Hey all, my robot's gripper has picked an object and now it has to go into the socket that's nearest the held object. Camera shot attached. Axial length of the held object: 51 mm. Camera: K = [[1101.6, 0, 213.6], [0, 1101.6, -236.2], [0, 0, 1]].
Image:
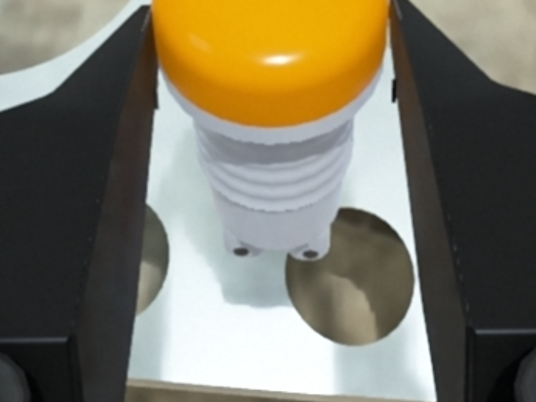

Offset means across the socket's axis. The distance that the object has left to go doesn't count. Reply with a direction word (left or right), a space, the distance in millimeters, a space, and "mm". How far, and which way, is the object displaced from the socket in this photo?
left 12.0 mm

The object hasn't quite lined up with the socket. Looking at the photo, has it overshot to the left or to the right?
It has overshot to the left.

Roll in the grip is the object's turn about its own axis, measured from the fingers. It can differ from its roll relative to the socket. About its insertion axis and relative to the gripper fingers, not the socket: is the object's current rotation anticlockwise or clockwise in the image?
clockwise

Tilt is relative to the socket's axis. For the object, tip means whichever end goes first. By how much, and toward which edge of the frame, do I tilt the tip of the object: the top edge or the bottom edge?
17° toward the top edge

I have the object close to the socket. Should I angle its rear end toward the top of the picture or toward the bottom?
Bottom

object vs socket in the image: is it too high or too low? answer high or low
low

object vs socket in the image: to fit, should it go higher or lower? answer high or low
high
